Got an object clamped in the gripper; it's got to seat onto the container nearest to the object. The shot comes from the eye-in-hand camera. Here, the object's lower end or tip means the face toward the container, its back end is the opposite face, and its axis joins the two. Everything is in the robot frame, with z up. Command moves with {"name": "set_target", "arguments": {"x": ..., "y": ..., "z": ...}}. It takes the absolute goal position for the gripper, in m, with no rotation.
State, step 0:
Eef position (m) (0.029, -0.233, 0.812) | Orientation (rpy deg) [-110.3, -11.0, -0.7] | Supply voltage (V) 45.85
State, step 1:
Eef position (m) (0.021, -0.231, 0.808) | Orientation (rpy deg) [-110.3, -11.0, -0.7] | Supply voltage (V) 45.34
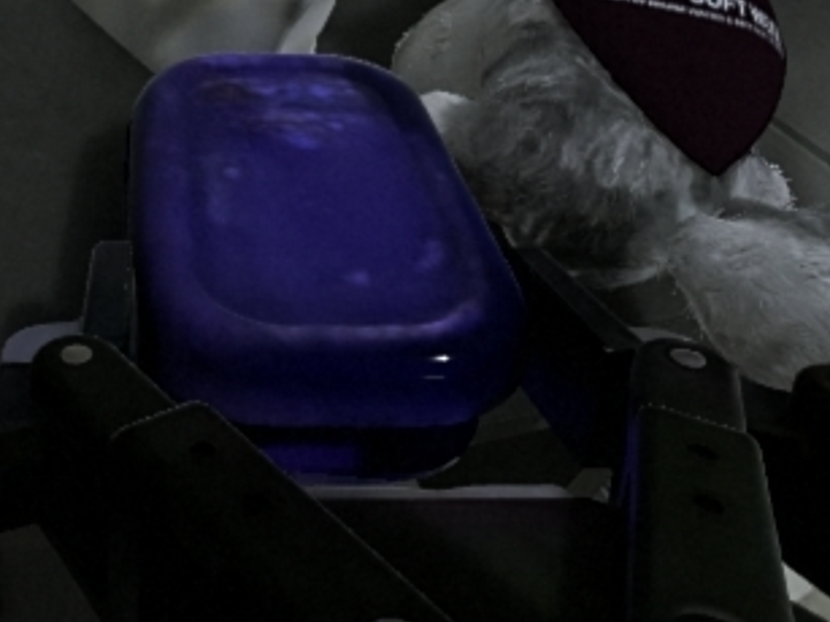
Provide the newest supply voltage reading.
45.34 V
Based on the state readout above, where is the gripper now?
(0.021, -0.231, 0.808)
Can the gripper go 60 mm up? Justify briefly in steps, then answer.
Now at (0.021, -0.231, 0.808)
Move by (0.000, 0.000, 0.060)
x: 0.021 + 0.000 = 0.021
y: -0.231 + 0.000 = -0.231
z: 0.808 + 0.060 = 0.868
So: {"name": "set_target", "arguments": {"x": 0.021, "y": -0.231, "z": 0.868}}
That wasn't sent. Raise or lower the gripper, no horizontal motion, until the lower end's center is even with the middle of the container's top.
{"name": "set_target", "arguments": {"x": 0.021, "y": -0.231, "z": 0.793}}
